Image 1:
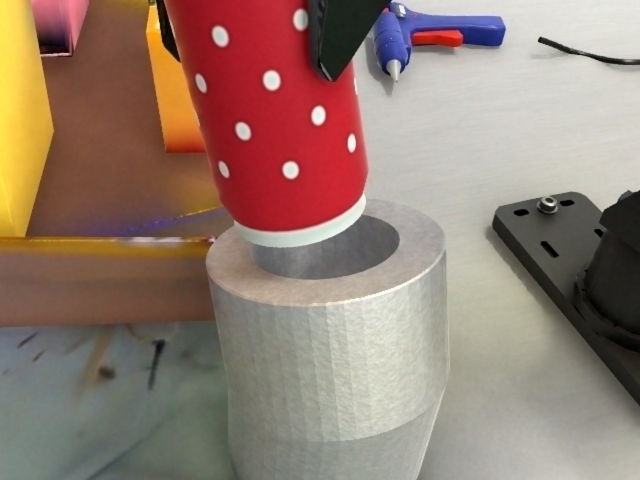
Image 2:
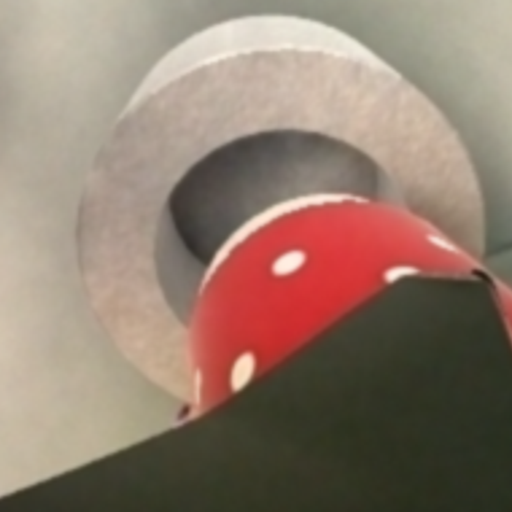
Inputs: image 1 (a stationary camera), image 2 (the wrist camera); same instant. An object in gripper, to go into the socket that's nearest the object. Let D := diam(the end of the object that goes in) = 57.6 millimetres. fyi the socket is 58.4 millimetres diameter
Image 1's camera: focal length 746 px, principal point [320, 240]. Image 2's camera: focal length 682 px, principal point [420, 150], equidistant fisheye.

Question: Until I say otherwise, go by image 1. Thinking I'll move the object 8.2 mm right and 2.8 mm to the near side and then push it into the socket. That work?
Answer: Not yet. Swing the object's tail end 4° right and 7° to the far side, pivoting on its leading end. Then make that move, and slide it straight in.
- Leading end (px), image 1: [299, 210]
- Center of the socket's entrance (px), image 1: [324, 243]
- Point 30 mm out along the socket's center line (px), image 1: [317, 171]
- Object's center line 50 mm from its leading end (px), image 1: [274, 88]
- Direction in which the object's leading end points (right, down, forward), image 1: [0.17, 0.83, 0.53]
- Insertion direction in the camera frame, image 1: [0.10, 0.90, 0.43]
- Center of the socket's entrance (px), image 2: [285, 257]
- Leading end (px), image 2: [320, 312]
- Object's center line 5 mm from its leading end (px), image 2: [326, 323]
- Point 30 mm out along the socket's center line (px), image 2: [299, 329]
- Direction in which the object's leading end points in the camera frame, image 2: [-0.38, -0.23, 0.90]
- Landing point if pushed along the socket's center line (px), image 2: [312, 281]
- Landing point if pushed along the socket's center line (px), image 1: [303, 242]

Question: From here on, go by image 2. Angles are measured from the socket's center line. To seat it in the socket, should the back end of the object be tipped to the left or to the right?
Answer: left

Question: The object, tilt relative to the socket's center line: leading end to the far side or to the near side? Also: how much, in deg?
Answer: Far side, 2°
